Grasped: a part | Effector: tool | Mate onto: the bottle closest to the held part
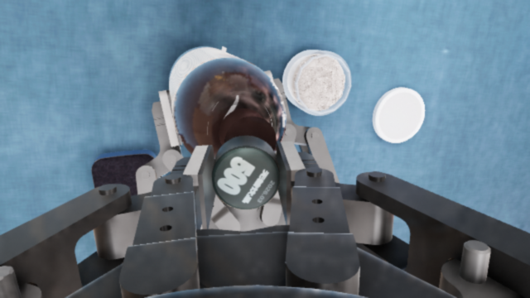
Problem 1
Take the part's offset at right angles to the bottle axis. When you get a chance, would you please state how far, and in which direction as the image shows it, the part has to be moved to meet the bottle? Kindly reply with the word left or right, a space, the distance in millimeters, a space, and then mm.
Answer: right 3 mm

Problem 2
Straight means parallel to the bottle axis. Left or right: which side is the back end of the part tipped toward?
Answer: Left

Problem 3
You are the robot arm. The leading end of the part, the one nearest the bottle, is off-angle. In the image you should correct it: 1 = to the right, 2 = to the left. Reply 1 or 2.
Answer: 2

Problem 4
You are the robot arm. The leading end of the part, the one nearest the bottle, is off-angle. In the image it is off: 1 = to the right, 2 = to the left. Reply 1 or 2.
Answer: 1

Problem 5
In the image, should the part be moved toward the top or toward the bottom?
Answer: Top
